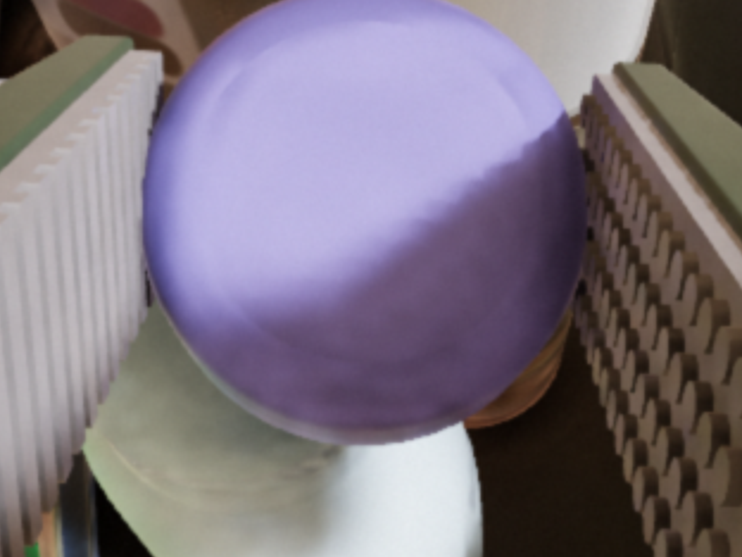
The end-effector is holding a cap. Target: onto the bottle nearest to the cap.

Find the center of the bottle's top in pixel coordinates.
x=224, y=324
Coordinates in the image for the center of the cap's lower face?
x=362, y=242
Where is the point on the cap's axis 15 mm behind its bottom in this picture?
x=365, y=197
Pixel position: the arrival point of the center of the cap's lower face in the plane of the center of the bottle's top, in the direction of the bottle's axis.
x=370, y=311
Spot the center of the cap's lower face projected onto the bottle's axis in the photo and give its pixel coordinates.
x=198, y=258
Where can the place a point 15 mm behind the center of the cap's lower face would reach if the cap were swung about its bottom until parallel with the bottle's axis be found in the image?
x=353, y=166
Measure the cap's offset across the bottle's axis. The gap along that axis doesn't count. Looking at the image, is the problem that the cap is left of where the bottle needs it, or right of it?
It's right of it.
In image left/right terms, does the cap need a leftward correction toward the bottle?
Yes
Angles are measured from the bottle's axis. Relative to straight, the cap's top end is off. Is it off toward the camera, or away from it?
toward
